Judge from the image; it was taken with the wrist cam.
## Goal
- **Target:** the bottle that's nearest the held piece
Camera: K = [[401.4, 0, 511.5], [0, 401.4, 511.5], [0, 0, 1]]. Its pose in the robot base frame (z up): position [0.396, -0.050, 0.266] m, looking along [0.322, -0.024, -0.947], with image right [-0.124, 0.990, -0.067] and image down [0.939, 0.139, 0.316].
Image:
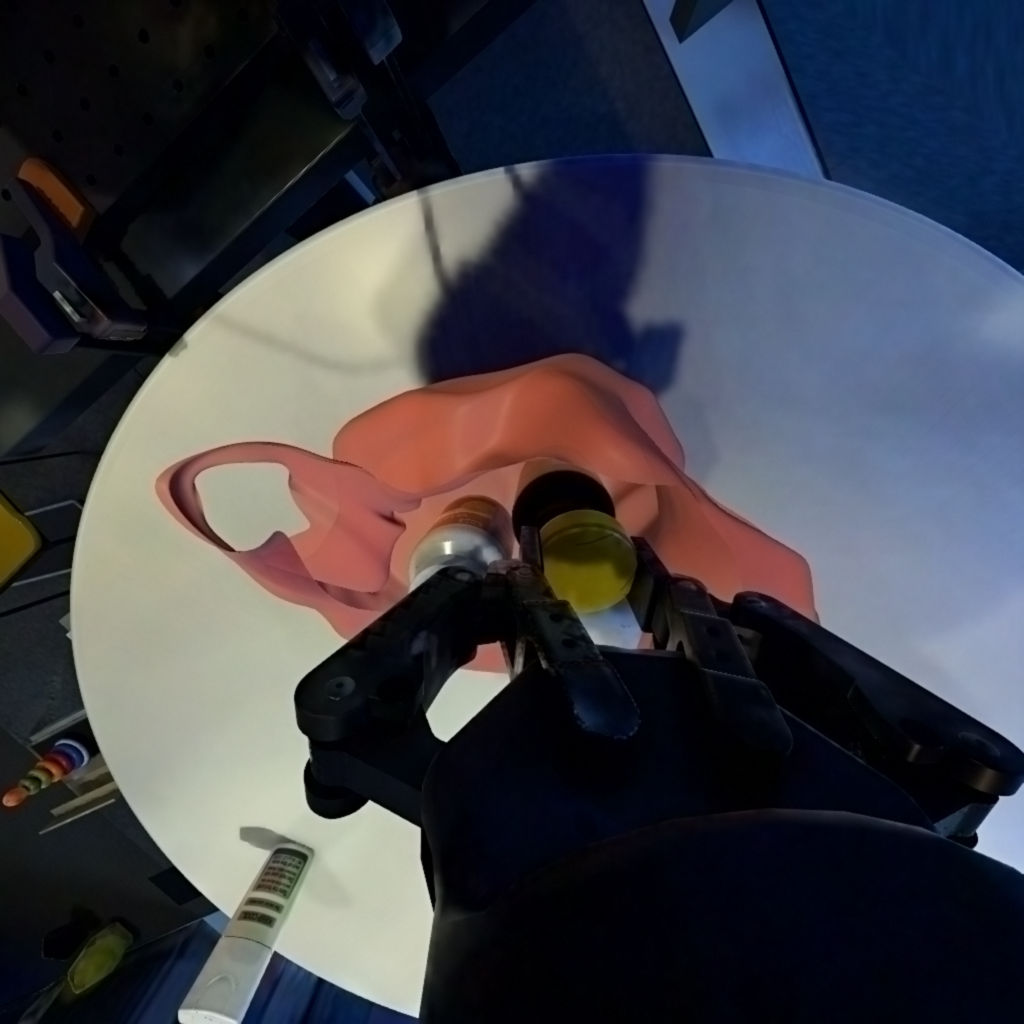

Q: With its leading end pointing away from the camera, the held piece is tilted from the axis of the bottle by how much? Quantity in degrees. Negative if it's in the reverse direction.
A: -11
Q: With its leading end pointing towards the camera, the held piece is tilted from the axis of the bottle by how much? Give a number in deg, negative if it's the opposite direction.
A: 11
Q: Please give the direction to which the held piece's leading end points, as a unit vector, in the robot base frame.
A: [-0.17, -0.06, -0.98]
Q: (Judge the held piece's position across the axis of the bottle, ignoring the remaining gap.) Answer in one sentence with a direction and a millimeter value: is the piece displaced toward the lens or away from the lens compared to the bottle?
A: It is displaced 3.7 mm away from the lens.
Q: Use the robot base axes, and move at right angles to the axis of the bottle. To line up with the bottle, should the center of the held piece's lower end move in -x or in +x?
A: -x
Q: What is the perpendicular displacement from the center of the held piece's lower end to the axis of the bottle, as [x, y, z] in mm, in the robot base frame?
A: [-1.7, -6.1, 0.0]
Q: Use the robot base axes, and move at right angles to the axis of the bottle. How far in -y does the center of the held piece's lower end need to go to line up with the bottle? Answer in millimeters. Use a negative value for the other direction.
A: 6.1
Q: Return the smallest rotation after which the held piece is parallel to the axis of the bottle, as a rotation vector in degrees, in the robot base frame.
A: [4, -10, 0]
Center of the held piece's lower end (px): (581, 552)
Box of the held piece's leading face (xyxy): [532, 509, 630, 590]
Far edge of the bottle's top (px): (573, 575)
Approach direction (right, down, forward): [0.07, -0.32, 0.95]
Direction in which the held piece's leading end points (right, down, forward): [0.03, -0.48, 0.88]
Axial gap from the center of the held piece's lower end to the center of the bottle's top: 4.8 mm
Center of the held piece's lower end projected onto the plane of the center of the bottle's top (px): (580, 547)
